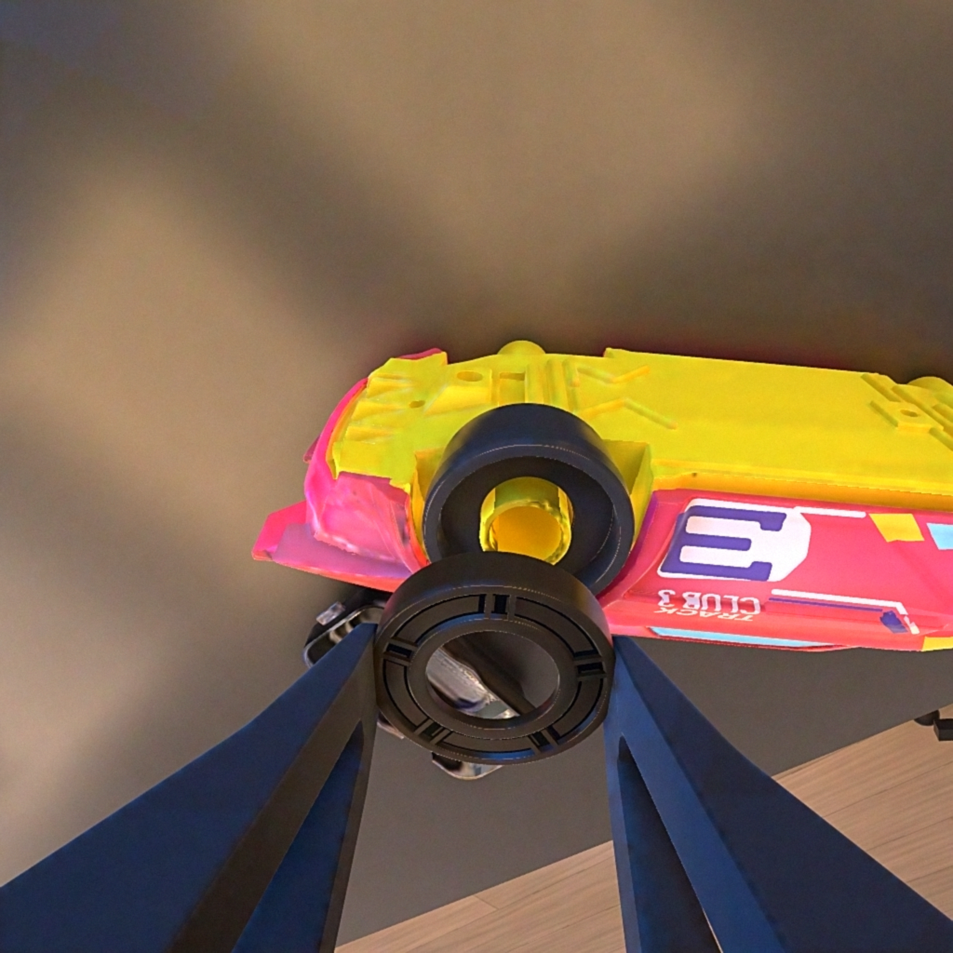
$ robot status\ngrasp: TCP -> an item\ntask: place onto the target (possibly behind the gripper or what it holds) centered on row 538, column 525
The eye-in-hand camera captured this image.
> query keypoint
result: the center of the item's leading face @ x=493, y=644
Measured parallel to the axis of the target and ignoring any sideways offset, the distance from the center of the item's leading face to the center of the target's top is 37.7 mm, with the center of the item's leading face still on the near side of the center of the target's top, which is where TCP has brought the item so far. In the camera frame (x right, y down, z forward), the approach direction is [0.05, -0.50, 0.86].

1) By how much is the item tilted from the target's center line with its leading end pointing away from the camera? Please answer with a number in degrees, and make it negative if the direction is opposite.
1
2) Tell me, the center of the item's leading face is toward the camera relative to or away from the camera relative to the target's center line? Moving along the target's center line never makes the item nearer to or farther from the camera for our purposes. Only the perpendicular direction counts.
Toward
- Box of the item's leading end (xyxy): [378, 550, 610, 723]
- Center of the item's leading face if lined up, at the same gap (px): x=528, y=667
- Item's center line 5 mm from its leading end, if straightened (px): x=492, y=666
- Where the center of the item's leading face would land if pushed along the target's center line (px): x=498, y=518
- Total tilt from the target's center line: 1°
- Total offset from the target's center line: 7.8 mm
